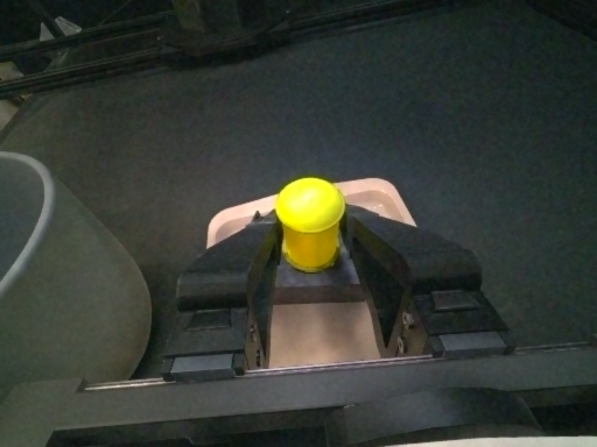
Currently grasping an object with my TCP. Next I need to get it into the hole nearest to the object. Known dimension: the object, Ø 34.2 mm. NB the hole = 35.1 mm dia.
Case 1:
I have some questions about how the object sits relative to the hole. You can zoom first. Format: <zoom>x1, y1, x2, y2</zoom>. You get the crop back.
<zoom>230, 150, 400, 320</zoom>
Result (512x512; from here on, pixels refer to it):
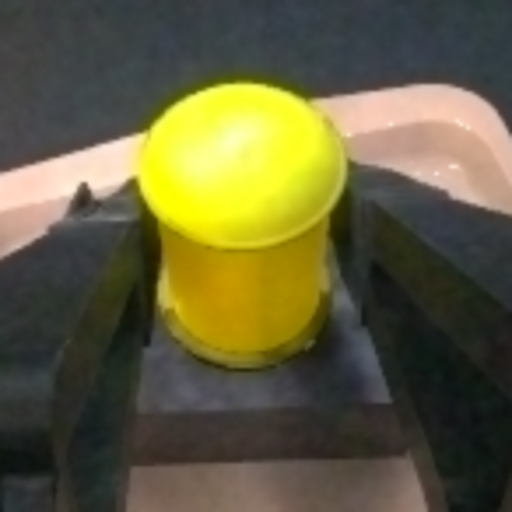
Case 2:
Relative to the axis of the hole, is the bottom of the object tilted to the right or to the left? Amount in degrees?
4.3° left
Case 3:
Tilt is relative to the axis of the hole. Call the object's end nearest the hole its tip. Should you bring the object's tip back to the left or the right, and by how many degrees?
The right, 4.3°
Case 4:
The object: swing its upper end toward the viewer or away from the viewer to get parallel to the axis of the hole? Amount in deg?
1.9° away
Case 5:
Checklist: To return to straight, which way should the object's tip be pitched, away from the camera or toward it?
The tip should be pitched 1.9° toward the camera.
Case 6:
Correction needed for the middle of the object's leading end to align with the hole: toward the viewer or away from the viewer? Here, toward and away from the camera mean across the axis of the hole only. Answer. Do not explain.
Away
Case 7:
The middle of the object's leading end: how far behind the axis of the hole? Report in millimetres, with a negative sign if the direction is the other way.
-2.0
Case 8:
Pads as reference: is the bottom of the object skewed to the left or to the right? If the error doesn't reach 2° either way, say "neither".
neither
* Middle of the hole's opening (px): [246, 292]
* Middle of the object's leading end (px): [245, 289]
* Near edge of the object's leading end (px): [258, 368]
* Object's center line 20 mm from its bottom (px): [243, 234]
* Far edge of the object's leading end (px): [232, 219]
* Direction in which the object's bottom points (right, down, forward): [0.05, 0.57, 0.82]
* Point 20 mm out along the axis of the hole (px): [236, 237]
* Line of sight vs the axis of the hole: 31.2°
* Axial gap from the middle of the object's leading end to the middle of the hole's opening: 4.5 mm
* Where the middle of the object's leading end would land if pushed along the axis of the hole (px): [247, 301]
